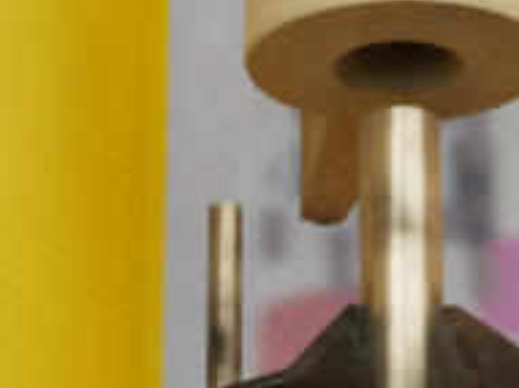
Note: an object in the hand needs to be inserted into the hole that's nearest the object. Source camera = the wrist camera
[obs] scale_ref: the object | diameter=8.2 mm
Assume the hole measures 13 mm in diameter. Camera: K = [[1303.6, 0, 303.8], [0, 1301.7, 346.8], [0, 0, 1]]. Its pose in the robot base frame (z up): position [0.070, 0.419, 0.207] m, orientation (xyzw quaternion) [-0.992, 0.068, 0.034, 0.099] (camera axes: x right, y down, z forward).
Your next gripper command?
Shift the object 7.0 mm nearer to the camera. Then push it straight in.

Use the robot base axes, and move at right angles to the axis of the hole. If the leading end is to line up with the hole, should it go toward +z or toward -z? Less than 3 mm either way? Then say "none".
+z

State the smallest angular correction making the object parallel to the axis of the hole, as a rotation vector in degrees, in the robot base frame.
[1, 0, -1]

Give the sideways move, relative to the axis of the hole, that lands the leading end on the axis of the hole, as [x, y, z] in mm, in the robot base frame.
[0.0, 0.0, 7.0]

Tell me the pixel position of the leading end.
[399, 122]

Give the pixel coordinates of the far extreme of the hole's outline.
[398, 94]

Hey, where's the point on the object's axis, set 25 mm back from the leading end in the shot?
[402, 357]

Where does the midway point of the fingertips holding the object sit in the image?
[400, 324]

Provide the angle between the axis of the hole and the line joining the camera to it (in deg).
66.9°

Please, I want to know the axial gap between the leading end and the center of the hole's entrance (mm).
3.0 mm

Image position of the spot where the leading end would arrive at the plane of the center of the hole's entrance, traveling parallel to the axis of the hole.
[398, 95]

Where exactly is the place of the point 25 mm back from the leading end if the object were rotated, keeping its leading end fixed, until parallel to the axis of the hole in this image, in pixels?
[400, 358]
